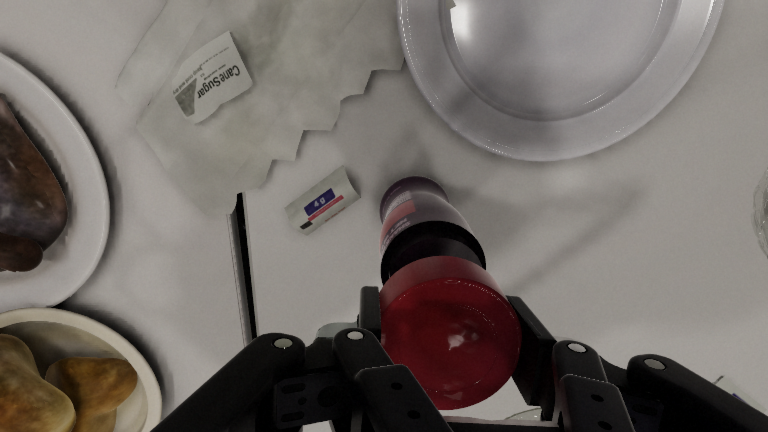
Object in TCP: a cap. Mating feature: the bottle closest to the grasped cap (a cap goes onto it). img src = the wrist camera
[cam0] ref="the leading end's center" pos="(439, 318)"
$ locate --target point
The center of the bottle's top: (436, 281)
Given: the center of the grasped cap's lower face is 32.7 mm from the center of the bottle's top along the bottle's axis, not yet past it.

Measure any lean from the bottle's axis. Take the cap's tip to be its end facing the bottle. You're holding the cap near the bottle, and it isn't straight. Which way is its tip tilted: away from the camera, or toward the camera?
away
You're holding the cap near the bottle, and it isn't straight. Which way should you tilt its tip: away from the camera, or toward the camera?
toward
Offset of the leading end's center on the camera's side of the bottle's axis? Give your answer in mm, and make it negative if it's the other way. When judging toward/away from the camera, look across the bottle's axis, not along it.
2.8
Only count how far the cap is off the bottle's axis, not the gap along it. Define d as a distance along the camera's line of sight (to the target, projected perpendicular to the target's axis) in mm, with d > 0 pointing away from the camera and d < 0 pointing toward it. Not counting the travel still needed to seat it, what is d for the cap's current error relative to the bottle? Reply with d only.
-2.8
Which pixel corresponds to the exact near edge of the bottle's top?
(424, 239)
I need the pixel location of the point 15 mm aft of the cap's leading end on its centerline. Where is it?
(445, 340)
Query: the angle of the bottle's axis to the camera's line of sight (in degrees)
28°
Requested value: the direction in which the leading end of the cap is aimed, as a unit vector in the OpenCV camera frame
[-0.01, -0.26, 0.96]
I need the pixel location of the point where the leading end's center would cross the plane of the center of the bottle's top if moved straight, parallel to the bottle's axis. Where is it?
(428, 278)
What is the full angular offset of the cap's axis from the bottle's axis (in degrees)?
3°
